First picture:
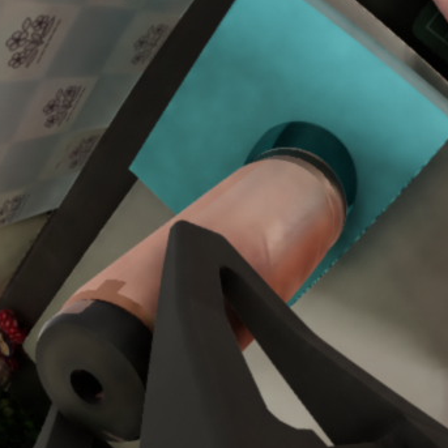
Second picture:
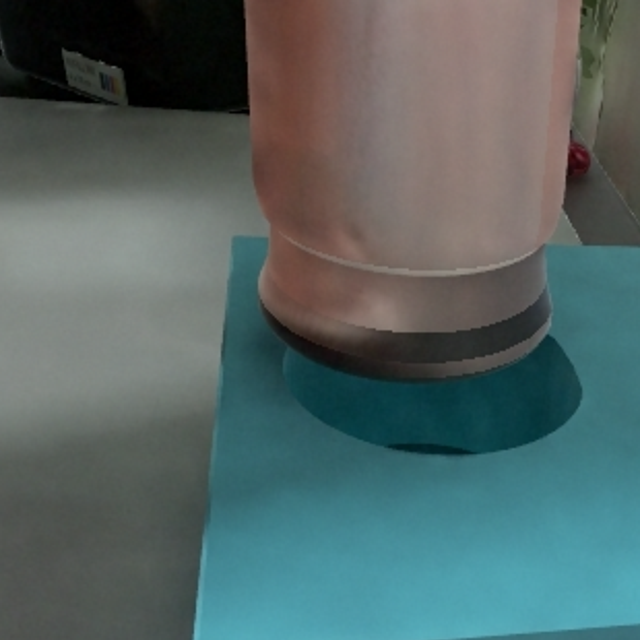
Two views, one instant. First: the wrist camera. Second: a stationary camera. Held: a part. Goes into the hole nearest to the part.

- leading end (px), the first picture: (289, 205)
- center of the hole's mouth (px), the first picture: (297, 181)
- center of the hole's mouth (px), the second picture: (436, 366)
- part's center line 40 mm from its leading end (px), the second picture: (416, 34)
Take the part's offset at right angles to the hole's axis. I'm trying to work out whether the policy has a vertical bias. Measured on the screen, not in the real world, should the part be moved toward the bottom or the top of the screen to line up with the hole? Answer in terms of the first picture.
Top
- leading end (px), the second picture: (408, 309)
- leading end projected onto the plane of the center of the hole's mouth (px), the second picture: (406, 345)
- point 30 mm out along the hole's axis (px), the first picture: (270, 204)
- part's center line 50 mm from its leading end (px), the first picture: (238, 253)
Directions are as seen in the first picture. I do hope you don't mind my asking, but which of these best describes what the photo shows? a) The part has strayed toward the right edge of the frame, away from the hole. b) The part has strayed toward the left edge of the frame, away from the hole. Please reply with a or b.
b
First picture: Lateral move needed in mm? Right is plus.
1 mm
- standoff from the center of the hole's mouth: 7 mm
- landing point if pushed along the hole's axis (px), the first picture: (295, 200)
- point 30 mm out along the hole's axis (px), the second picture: (448, 178)
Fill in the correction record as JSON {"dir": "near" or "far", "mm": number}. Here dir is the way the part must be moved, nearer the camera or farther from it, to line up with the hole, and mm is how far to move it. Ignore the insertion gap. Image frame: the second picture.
{"dir": "near", "mm": 6}
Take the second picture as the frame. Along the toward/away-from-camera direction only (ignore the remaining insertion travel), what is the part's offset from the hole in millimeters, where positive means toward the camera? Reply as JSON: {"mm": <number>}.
{"mm": -6}
